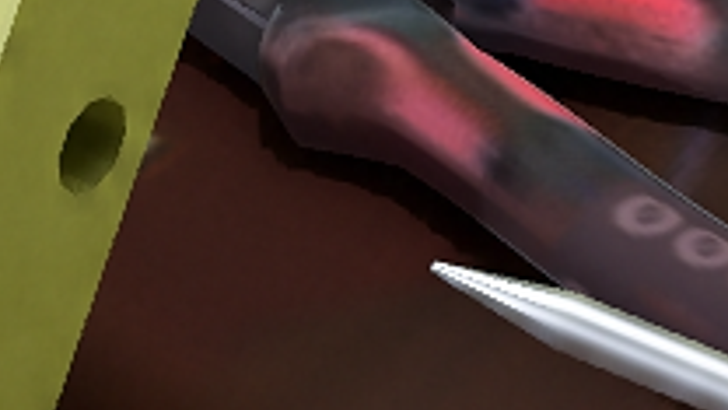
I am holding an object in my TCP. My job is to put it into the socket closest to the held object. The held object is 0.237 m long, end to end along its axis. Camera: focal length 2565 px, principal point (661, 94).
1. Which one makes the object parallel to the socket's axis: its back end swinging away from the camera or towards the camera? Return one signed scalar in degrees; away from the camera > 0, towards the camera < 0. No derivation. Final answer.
-21
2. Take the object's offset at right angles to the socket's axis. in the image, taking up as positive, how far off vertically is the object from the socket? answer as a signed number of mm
+1.6 mm
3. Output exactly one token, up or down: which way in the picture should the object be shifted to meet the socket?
down
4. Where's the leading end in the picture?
(432, 266)
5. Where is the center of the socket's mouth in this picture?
(92, 145)
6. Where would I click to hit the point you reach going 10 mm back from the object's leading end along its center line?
(555, 316)
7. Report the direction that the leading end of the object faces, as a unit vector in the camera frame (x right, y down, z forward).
[-0.92, -0.38, -0.01]
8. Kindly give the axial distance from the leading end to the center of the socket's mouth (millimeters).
31.5 mm
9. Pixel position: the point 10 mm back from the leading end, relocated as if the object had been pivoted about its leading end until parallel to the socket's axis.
(547, 314)
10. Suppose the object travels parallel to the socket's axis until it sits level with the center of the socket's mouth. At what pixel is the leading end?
(96, 125)
